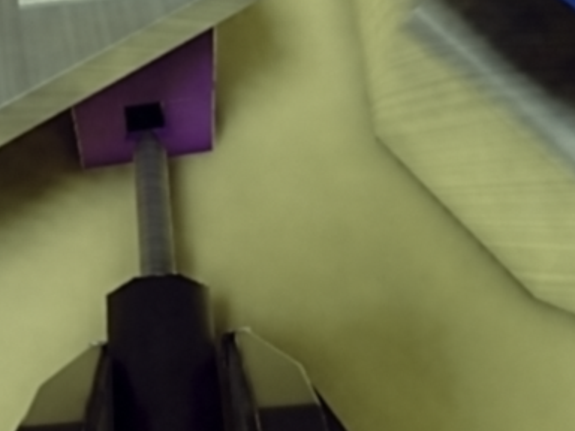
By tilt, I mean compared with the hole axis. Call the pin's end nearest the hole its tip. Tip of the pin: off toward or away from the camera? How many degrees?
Toward, 2°

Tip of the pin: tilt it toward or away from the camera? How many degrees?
Away, 2°

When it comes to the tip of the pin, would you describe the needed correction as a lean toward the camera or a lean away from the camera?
Away

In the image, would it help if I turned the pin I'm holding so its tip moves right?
No
